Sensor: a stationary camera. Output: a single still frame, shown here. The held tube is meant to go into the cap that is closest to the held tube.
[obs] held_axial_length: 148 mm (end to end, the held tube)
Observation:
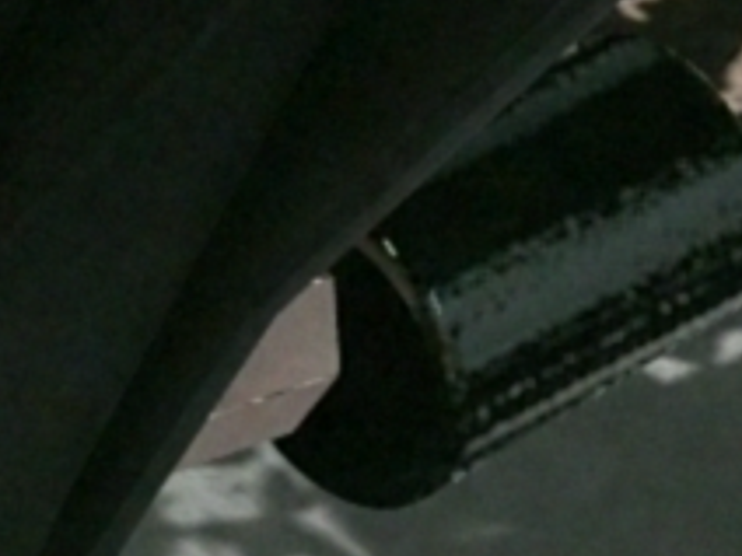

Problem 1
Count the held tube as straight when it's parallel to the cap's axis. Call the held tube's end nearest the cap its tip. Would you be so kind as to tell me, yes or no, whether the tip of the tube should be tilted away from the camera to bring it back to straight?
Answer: No
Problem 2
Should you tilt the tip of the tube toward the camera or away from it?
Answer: toward
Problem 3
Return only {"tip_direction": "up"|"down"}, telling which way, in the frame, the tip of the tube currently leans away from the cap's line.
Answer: {"tip_direction": "down"}
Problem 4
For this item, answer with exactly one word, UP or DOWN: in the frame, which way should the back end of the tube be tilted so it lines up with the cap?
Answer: DOWN
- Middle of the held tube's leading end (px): [245, 309]
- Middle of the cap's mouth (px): [332, 354]
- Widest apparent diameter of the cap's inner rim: 287 px
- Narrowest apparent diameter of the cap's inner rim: 178 px
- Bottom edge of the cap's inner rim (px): [401, 482]
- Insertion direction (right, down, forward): [0.65, -0.40, 0.65]
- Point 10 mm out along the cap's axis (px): [192, 430]
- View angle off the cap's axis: 51.9 deg
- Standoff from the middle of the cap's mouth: 4 mm
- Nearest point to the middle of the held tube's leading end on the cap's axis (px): [280, 382]
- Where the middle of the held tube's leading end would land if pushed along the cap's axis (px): [297, 281]
